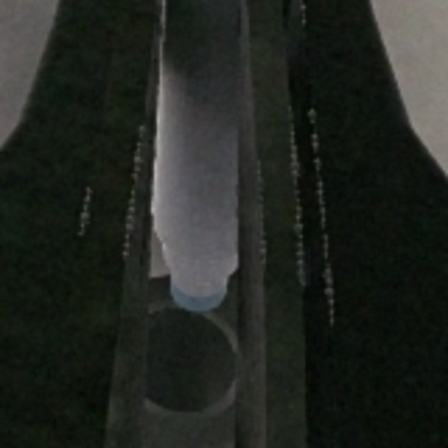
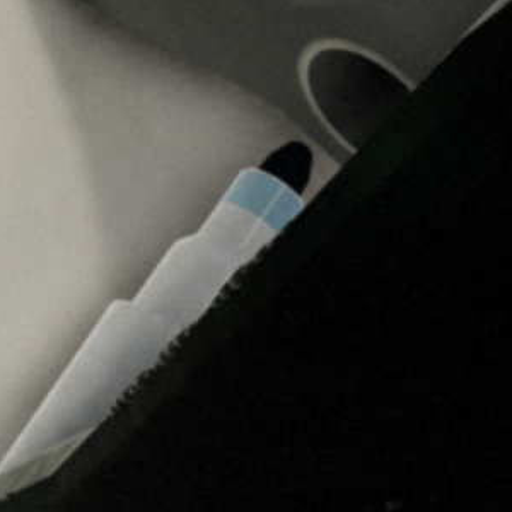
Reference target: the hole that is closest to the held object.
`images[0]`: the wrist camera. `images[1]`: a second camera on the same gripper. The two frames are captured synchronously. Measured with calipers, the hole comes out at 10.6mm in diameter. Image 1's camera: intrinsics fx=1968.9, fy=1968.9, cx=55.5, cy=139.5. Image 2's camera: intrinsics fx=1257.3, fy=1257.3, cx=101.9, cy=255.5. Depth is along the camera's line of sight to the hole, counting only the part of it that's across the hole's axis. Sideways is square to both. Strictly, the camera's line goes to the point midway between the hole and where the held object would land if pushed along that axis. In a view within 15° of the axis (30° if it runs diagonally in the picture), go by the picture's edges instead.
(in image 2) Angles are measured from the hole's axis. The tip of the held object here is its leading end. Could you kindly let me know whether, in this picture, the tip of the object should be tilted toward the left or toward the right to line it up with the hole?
The tip should be tilted toward the right.
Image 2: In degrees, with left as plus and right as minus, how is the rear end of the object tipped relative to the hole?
-9°
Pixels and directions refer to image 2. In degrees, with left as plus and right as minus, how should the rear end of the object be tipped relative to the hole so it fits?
+9°
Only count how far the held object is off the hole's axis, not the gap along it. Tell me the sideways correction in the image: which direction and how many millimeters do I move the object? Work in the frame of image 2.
Right, 1.7 mm
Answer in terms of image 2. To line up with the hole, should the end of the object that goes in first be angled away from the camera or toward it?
away
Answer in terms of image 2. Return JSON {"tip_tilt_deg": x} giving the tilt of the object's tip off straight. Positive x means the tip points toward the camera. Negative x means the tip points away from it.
{"tip_tilt_deg": 5}
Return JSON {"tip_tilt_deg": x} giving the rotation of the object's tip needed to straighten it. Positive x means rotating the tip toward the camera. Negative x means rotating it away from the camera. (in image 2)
{"tip_tilt_deg": -5}
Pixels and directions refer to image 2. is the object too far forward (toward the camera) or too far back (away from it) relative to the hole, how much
too far back, 3.2 mm
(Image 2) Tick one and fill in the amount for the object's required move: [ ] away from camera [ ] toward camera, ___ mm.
Toward camera, 3.2 mm
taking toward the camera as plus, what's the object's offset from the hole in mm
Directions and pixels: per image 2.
-3.2 mm
